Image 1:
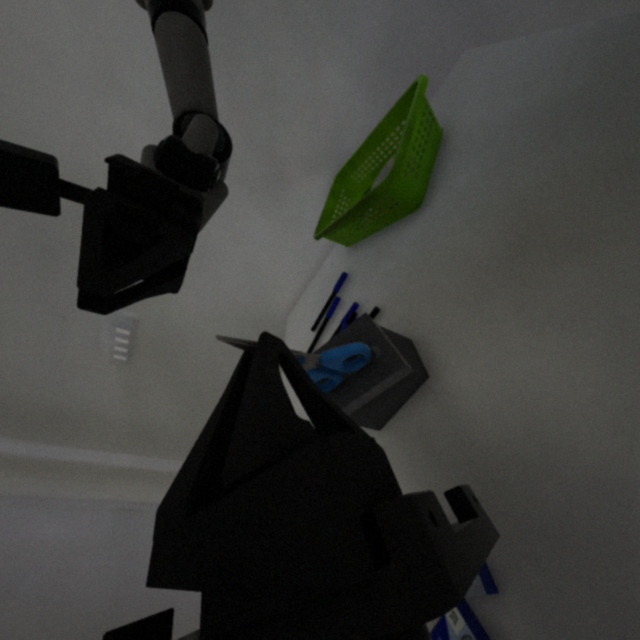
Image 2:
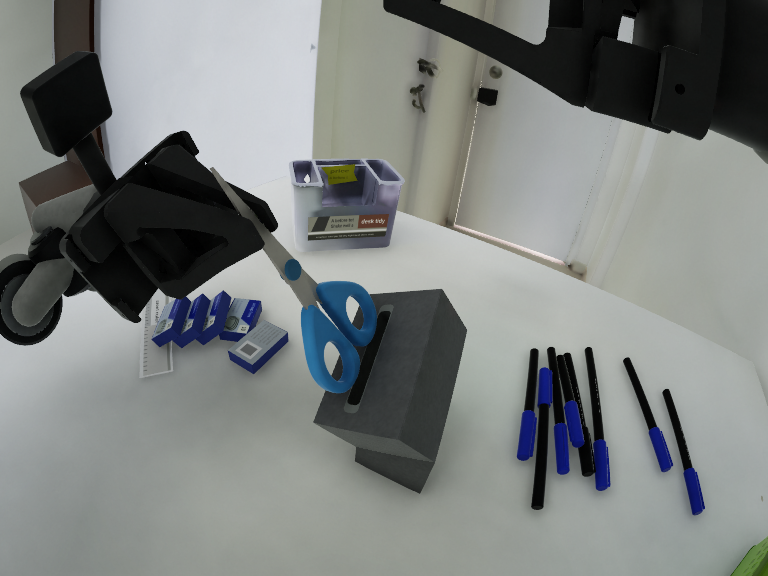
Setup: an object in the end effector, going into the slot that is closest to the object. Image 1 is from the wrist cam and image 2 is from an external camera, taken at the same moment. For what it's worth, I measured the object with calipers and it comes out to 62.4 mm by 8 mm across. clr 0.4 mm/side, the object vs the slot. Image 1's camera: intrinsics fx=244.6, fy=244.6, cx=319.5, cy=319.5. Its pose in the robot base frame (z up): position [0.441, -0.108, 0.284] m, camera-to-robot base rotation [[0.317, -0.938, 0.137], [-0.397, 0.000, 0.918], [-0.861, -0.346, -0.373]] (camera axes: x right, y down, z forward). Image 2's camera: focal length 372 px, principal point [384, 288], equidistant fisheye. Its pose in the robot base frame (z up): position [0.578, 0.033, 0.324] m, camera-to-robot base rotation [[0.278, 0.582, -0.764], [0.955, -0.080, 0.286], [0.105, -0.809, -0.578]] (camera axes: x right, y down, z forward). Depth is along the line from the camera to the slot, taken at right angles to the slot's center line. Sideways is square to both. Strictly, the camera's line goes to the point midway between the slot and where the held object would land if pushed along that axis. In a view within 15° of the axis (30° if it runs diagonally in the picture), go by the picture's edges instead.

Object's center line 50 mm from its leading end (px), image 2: [316, 302]

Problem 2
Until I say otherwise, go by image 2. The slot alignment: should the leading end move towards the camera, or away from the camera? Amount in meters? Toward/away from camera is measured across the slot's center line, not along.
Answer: Towards, 0.0007 m

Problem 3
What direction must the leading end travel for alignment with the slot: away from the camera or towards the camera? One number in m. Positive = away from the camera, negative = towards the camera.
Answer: -0.0007
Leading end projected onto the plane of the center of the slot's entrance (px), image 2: [365, 359]
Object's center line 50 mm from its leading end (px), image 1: [316, 364]

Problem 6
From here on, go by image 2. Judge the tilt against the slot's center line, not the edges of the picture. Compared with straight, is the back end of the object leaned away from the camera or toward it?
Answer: Toward the camera
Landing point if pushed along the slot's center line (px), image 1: [349, 373]
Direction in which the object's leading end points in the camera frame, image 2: [0.41, 0.65, 0.64]
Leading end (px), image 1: [347, 372]
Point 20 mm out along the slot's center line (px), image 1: [336, 370]
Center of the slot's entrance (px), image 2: [369, 355]

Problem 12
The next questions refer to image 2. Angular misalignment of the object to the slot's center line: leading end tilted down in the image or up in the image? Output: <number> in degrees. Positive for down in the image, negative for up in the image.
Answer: 4
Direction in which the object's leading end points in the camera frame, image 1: [0.53, 0.29, 0.80]
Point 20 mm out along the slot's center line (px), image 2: [351, 337]
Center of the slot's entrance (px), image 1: [345, 372]
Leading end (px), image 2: [361, 355]
